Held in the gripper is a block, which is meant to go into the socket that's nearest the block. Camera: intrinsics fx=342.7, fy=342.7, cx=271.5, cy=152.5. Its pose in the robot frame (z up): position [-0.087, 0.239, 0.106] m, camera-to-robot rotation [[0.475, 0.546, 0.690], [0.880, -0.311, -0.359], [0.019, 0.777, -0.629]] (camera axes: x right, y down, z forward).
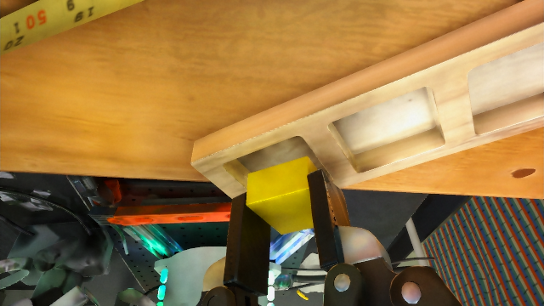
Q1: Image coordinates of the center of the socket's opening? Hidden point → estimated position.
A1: x=279, y=173

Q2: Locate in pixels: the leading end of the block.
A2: x=293, y=183

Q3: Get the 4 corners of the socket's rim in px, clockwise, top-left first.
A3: x=219, y=164, x=300, y=134, x=334, y=181, x=263, y=202

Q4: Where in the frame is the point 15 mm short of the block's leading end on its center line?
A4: x=294, y=213

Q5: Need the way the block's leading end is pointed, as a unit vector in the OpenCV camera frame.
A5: [0.00, -0.79, 0.61]

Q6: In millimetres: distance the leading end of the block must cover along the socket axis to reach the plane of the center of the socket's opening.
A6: 6.1 mm

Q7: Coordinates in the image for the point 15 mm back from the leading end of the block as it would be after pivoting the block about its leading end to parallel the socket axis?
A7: x=295, y=212

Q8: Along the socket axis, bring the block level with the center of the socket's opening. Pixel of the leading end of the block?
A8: x=292, y=171

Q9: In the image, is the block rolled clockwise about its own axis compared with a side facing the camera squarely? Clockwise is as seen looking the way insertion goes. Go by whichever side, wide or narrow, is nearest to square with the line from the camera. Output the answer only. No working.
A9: No

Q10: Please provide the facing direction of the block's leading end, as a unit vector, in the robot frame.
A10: [-0.01, 0.03, -1.00]

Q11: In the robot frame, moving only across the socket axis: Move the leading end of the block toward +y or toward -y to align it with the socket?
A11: -y

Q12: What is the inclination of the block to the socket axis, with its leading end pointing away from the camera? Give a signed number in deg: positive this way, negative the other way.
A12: -1

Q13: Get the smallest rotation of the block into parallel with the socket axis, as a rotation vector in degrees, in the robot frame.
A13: [-2, -1, 0]

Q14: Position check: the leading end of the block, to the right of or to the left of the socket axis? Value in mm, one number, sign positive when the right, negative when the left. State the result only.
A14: 5.9

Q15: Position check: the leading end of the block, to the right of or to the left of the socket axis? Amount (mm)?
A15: Right, 5.9 mm
